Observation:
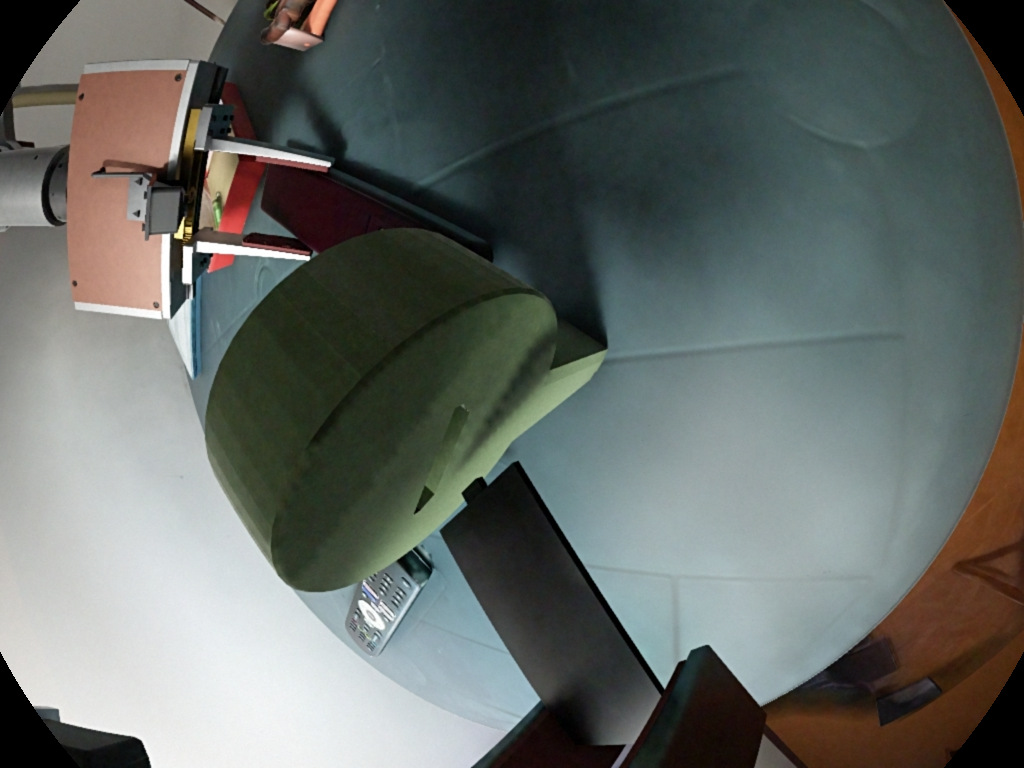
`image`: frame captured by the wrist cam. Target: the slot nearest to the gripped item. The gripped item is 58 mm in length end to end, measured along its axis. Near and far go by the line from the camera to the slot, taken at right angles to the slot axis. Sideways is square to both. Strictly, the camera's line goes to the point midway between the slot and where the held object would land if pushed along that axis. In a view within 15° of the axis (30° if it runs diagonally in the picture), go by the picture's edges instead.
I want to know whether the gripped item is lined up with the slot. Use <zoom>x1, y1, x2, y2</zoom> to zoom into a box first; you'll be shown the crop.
<zoom>230, 178, 820, 768</zoom>
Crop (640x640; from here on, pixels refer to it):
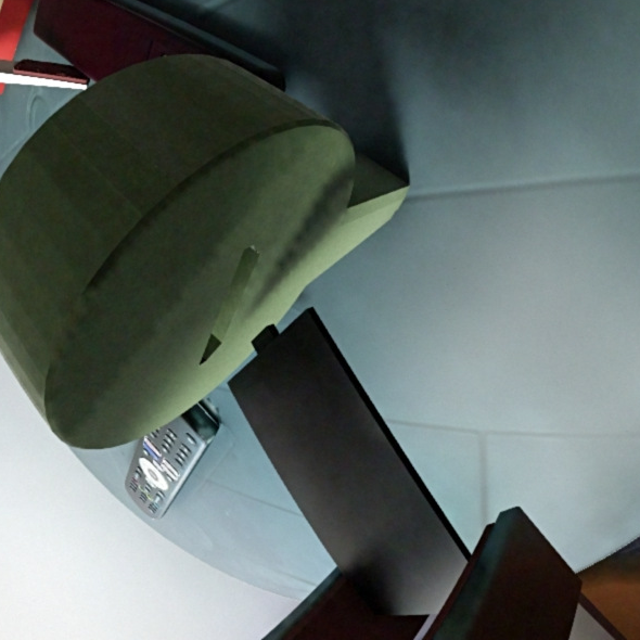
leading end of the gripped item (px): (262, 333)
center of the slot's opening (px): (228, 309)
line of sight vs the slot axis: 71°
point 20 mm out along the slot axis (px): (315, 384)
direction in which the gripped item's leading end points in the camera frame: [-0.50, -0.77, 0.39]

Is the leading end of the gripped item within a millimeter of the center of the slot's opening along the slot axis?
no
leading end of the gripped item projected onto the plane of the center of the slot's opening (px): (231, 306)

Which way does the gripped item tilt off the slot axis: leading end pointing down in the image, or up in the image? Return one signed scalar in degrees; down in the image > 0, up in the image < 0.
-19

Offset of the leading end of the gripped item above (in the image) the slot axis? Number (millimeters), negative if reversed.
0.8

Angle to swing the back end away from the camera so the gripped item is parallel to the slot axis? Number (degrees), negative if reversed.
0
